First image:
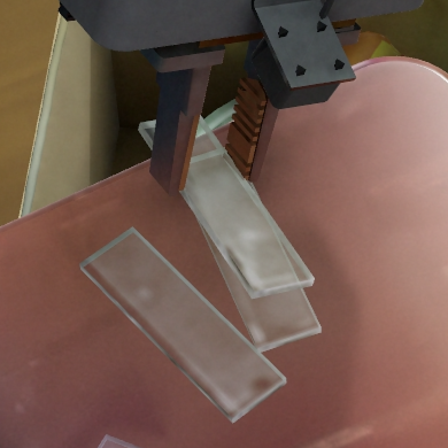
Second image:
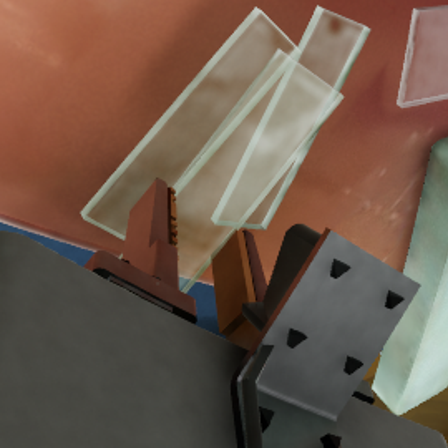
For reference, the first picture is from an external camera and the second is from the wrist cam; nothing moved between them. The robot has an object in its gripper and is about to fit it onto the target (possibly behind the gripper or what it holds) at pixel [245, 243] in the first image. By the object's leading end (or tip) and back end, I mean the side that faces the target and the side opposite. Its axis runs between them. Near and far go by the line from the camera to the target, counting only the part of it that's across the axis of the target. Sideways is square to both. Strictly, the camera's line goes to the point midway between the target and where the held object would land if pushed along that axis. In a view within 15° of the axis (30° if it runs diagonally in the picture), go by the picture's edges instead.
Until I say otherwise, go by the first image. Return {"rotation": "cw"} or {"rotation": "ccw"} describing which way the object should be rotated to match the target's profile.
{"rotation": "cw"}

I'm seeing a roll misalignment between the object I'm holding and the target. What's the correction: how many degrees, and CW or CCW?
7° CW

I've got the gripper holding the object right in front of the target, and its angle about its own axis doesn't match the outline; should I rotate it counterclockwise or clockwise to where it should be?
Rotate it 7° clockwise.

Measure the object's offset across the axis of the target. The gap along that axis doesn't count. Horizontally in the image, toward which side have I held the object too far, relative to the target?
The left.

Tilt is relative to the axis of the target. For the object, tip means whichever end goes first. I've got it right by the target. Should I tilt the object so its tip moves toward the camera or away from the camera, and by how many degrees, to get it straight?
Tip away from the camera, 11°

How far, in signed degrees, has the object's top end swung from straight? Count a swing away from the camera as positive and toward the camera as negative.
+11°

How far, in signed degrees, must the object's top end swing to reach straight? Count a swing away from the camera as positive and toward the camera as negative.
-11°

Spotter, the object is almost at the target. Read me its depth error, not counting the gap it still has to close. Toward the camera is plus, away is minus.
-3.3 mm

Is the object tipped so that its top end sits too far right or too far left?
right

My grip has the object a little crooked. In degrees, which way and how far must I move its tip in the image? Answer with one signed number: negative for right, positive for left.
-17°

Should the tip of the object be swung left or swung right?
It should be swung right.
